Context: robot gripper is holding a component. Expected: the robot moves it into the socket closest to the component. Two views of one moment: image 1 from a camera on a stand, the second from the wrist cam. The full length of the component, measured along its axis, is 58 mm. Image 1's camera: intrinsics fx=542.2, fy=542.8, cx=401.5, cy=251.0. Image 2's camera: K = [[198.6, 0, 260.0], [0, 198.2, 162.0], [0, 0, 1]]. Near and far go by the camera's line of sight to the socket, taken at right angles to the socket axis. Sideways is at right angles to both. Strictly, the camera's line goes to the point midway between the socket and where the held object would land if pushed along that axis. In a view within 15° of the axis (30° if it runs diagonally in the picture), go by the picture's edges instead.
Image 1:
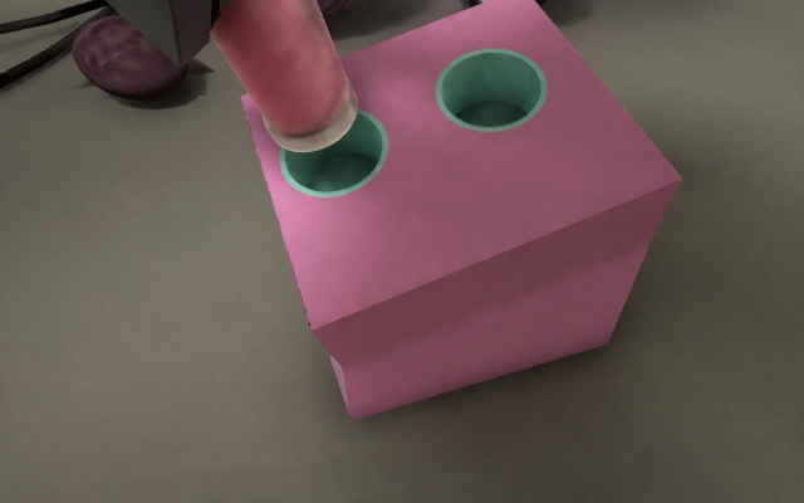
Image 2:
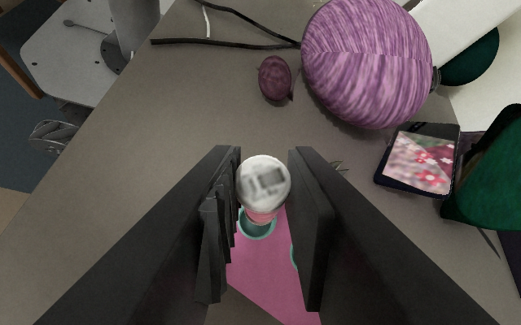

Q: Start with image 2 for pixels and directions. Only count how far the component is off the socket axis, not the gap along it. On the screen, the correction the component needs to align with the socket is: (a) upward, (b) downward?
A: (b) downward

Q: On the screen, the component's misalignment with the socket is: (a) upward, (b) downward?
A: (a) upward

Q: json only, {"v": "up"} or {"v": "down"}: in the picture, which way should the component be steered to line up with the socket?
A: {"v": "down"}

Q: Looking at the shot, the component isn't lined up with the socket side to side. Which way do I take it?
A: Left

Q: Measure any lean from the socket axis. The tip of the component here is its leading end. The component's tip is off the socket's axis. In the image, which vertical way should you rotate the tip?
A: Up

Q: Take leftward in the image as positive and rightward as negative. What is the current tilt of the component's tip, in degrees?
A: -3°
